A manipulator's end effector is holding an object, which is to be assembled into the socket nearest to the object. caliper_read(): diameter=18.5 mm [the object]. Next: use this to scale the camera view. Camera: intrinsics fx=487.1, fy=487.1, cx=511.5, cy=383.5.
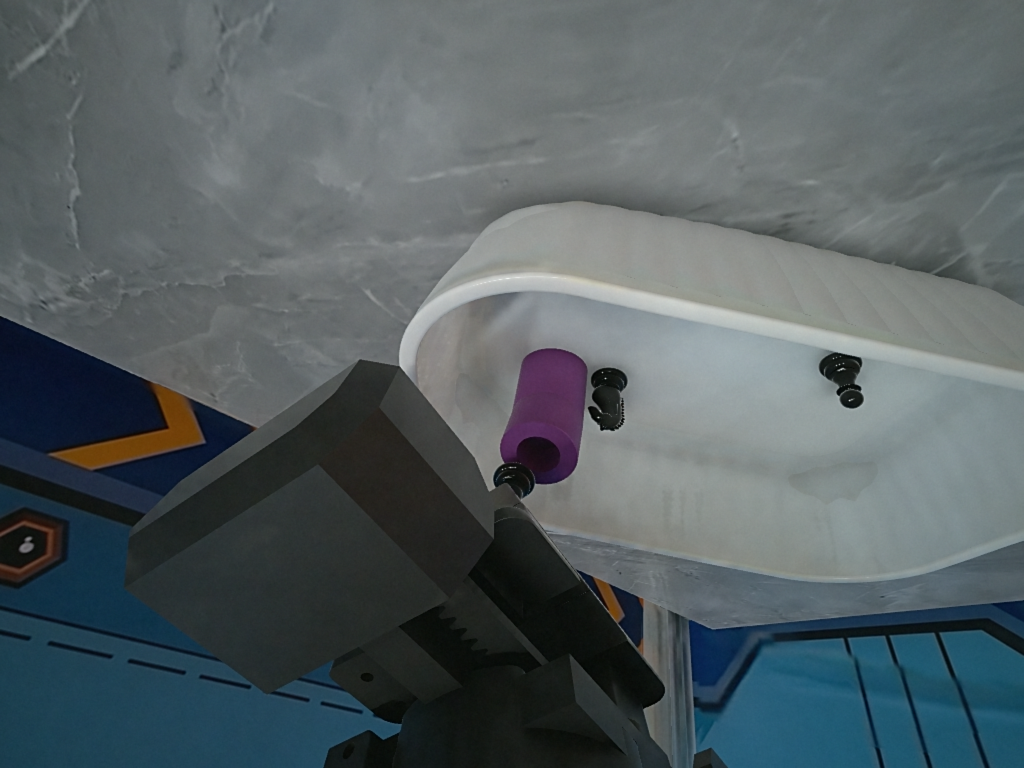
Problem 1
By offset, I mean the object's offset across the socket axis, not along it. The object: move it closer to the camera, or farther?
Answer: Closer
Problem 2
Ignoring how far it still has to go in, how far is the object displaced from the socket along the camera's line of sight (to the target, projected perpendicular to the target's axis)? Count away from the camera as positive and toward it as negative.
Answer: +12.1 mm
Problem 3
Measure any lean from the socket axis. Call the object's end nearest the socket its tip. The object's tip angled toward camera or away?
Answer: away
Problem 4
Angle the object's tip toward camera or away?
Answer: toward
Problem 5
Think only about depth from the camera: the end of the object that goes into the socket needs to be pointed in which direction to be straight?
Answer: Toward the camera
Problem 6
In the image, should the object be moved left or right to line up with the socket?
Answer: Right
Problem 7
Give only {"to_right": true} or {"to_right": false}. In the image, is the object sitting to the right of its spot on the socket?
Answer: {"to_right": false}
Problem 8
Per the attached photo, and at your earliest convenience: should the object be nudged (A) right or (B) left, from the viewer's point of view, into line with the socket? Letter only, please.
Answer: A
